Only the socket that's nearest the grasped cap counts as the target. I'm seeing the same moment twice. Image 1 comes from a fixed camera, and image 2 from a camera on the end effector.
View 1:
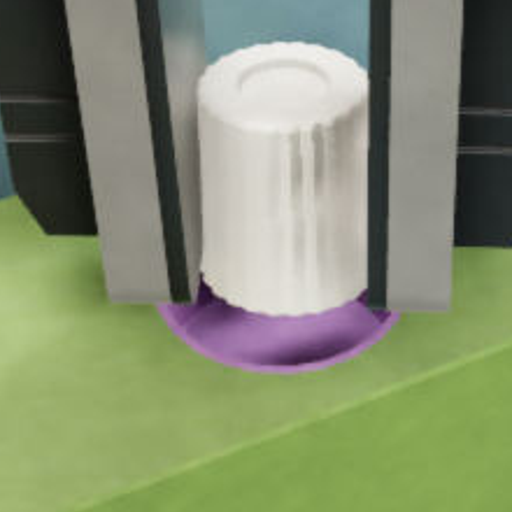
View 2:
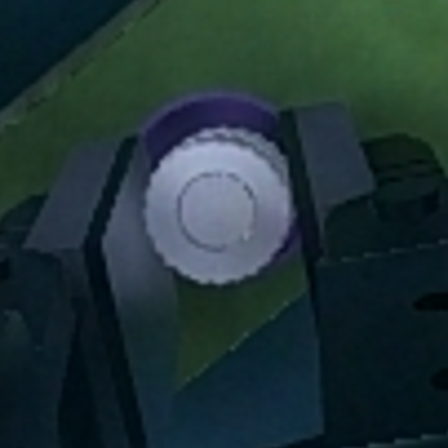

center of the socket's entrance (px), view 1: [281, 278]
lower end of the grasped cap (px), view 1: [290, 267]
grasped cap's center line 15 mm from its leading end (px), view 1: [284, 113]
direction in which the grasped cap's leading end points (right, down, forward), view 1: [0.00, 0.79, 0.61]
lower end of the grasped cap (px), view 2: [227, 195]
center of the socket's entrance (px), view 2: [219, 189]
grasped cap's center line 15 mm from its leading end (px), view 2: [218, 208]
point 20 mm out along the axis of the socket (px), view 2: [219, 244]
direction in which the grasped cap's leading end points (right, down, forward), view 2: [0.00, 0.14, 0.99]
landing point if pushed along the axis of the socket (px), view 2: [227, 191]
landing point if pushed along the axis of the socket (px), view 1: [290, 282]

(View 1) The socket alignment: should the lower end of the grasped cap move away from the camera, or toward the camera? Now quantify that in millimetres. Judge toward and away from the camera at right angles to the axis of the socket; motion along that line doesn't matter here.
away, 0.4 mm

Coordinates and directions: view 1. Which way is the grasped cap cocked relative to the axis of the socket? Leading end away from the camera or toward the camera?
toward

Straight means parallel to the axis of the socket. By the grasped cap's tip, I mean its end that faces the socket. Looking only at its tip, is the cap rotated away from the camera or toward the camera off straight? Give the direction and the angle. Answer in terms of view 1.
Toward the camera, 11°
